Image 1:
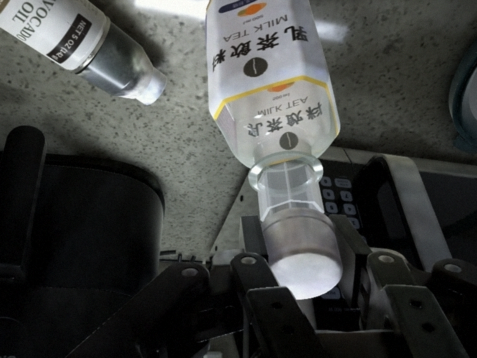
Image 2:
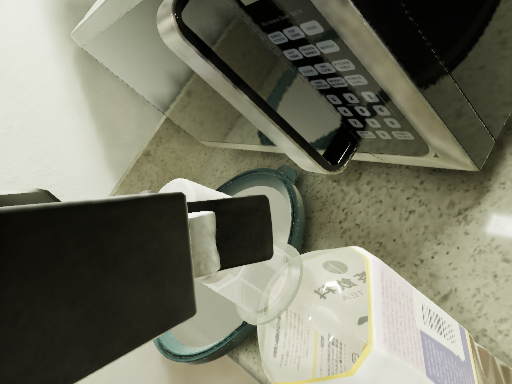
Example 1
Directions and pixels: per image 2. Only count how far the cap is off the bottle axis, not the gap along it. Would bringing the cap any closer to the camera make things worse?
No
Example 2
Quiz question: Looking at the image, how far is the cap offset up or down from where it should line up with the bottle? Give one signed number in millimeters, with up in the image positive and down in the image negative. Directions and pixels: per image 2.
+3 mm
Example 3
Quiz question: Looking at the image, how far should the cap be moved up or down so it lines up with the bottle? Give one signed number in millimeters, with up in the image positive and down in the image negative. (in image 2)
-3 mm
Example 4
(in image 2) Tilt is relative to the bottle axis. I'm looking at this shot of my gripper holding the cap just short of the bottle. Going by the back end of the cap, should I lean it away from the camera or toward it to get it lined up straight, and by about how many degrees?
Away from the camera, 5.9°
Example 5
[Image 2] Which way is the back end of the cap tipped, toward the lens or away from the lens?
Toward the lens
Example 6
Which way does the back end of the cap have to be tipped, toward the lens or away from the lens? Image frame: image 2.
Away from the lens
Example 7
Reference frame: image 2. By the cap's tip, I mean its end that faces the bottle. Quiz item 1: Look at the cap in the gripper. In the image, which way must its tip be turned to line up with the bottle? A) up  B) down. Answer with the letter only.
B
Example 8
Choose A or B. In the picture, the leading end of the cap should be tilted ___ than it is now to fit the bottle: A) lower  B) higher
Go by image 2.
A
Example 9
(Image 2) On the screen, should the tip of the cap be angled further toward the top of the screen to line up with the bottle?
No
